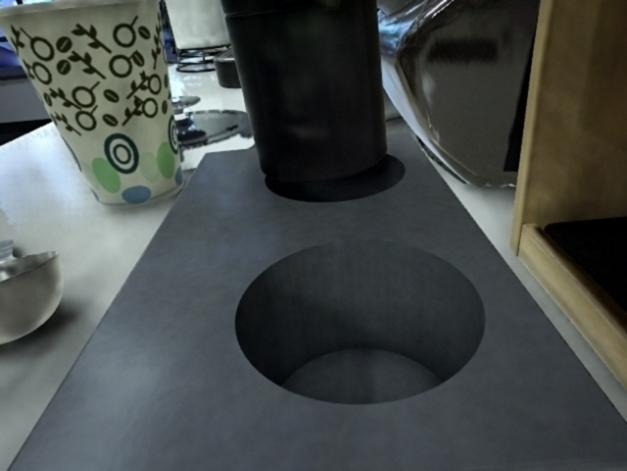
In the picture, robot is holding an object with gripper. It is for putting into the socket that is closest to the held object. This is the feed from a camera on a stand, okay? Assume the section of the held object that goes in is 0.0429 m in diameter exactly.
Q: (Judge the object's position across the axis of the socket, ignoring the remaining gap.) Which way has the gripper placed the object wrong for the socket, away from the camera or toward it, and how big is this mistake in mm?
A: Away from the camera, 5.2 mm.
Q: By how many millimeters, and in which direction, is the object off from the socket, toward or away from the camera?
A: 5.2 mm away from the camera
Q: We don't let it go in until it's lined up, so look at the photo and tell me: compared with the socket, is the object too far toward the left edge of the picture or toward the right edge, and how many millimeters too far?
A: Toward the left edge, 3.2 mm
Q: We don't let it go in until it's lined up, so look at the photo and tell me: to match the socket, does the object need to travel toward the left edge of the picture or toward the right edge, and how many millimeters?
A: Toward the right edge, 3.2 mm
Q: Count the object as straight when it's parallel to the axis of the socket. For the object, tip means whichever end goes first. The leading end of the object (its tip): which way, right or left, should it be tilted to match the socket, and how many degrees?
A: Left, 4°
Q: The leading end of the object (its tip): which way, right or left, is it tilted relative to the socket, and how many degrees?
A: Right, 4°
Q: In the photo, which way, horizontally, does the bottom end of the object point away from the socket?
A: Right
